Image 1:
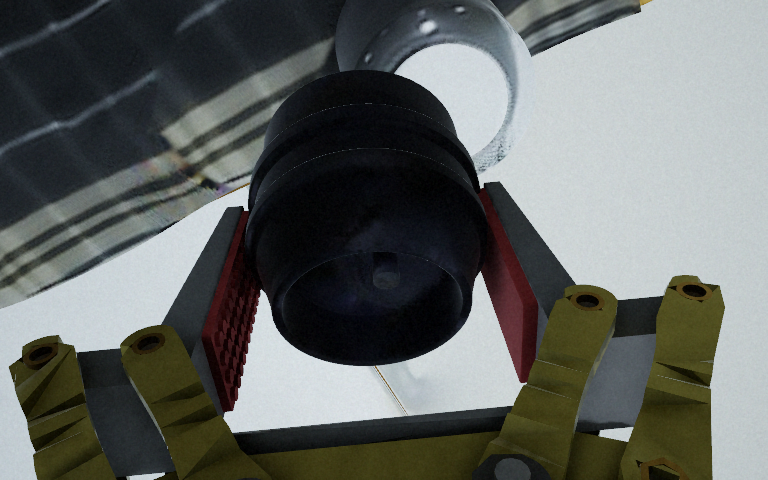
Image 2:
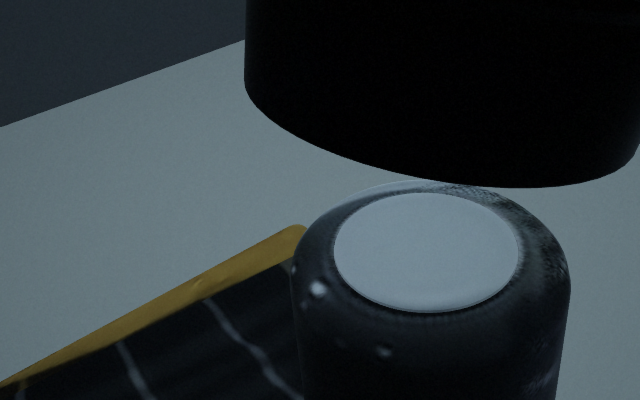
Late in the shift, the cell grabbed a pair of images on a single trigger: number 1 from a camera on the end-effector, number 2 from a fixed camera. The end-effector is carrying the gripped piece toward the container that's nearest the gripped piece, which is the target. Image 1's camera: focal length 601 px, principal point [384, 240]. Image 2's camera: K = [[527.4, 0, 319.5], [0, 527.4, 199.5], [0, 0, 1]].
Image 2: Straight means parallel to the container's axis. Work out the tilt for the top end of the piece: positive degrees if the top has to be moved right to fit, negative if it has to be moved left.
-12°

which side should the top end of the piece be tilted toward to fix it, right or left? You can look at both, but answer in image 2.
left

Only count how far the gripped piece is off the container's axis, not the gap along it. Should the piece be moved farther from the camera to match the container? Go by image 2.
Yes

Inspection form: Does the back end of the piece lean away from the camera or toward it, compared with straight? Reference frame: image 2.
The back end leans 5° away from the camera.

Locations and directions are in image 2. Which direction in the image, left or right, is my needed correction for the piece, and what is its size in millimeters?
Left, 2.4 mm

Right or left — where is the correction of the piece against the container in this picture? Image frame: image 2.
Left

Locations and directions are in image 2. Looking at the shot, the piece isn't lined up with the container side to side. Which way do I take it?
Left
